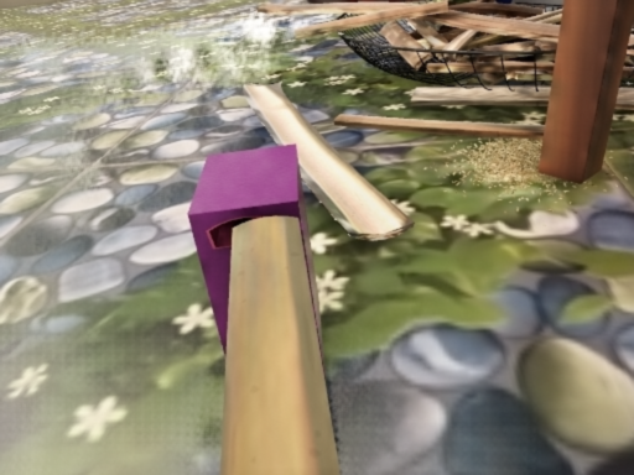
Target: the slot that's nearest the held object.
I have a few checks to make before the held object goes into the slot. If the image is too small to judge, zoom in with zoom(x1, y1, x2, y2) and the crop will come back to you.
zoom(130, 150, 410, 430)
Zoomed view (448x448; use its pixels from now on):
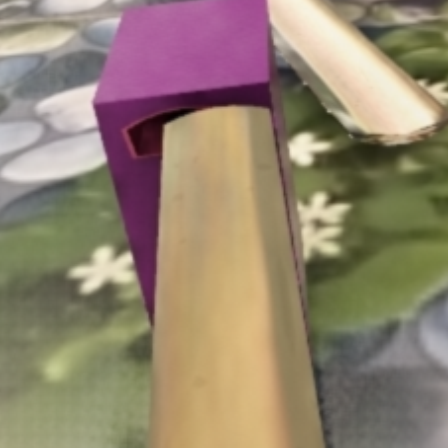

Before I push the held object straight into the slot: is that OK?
Not yet. Tilt the held object's tail end 3.5° to the left, pivoting on its leading end. Move the held object 0.6 cm to the left and 0.5 cm away from the viewer. Then slide it straight in.
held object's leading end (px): [217, 121]
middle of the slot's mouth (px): [186, 129]
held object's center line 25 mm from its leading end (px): [221, 185]
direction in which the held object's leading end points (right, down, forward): [-0.10, -0.49, 0.86]
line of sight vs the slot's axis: 28.6°
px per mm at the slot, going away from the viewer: 4.1
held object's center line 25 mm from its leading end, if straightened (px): [213, 184]
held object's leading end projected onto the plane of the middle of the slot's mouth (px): [218, 109]
